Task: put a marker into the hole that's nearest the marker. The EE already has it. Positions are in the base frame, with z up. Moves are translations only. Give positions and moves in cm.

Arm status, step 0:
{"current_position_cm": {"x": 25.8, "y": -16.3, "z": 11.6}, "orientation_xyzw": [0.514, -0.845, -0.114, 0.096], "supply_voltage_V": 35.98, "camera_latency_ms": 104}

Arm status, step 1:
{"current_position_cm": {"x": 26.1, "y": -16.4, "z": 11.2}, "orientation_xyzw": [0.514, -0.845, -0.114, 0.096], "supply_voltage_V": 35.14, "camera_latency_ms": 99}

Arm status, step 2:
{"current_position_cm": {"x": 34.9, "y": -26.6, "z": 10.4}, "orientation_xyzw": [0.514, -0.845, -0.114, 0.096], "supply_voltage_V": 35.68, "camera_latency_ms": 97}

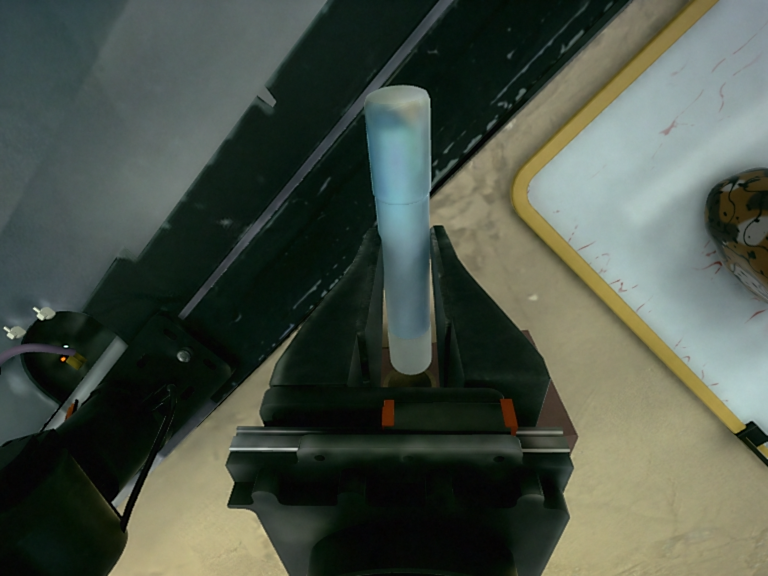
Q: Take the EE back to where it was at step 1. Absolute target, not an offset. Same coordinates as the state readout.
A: {"x": 26.1, "y": -16.4, "z": 11.2}
